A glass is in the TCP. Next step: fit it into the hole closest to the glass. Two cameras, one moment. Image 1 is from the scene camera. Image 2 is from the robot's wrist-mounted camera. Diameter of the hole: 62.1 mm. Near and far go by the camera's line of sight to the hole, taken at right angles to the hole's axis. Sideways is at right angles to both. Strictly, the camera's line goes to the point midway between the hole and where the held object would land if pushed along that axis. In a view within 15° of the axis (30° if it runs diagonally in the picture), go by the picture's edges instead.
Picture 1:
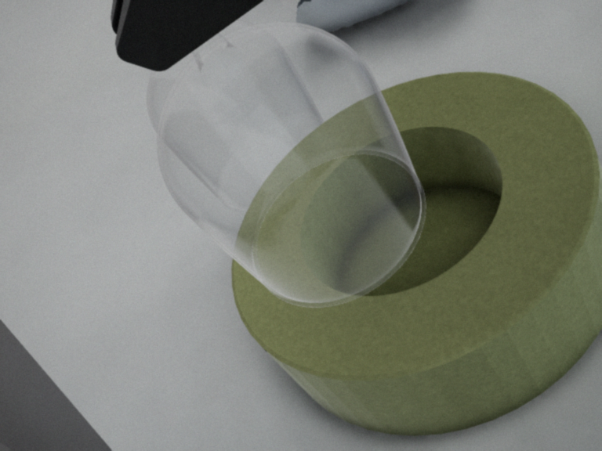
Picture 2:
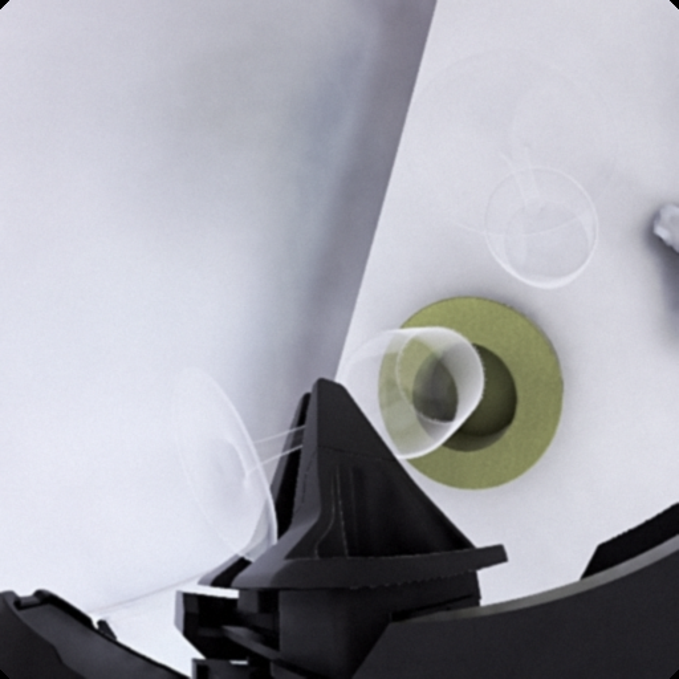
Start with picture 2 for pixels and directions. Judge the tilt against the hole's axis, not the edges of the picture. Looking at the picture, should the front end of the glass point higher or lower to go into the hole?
lower

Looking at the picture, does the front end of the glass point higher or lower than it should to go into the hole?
higher

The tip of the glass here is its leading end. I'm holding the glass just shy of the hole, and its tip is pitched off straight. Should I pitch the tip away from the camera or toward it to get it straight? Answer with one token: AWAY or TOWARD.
AWAY

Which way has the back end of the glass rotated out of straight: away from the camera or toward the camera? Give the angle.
Away from the camera, 5°

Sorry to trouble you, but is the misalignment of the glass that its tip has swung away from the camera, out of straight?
No

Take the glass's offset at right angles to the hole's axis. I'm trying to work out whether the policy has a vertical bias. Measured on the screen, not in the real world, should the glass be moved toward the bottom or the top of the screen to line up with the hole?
Bottom

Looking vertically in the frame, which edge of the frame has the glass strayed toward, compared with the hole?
The top edge

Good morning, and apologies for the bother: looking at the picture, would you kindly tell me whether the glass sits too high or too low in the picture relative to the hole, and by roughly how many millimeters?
Too high, by 17.0 mm

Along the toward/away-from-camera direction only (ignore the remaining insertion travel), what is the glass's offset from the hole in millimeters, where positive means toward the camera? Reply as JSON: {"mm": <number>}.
{"mm": -3.8}

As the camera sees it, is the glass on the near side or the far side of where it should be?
the far side
